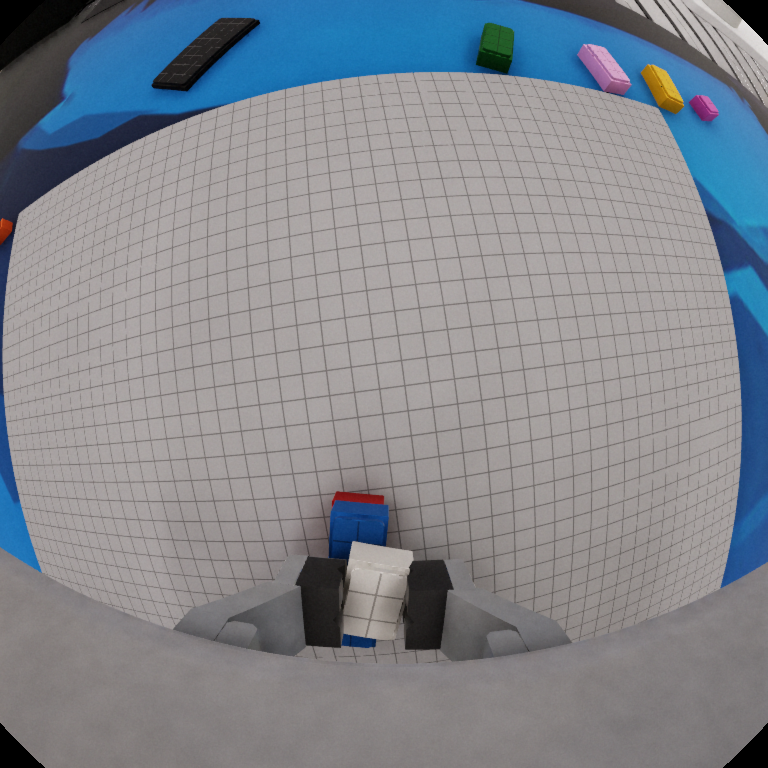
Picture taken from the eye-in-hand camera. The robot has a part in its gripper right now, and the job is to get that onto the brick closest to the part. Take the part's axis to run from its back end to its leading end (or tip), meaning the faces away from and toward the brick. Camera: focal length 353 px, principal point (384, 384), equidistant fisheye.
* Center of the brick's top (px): (353, 591)
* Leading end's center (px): (374, 582)
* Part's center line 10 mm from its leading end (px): (373, 604)
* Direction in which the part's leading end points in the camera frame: [0.00, -0.02, 1.00]
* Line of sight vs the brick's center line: 34°
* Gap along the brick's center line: 3.2 mm
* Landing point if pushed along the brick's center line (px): (374, 577)
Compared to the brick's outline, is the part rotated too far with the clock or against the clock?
with
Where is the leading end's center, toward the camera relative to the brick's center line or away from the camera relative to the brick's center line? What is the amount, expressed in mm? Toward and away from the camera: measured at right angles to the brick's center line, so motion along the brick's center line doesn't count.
Toward, 5.8 mm
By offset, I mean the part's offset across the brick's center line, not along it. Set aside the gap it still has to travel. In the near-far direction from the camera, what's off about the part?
It's too near the camera.
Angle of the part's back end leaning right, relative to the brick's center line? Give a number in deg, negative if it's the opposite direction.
0
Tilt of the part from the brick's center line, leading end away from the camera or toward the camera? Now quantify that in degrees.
Toward, 1°
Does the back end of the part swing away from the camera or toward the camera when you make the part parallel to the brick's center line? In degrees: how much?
Toward, 1°
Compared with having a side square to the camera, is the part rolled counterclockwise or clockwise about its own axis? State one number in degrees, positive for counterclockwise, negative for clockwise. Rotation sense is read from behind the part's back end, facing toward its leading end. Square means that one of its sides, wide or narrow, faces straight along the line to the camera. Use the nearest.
-8
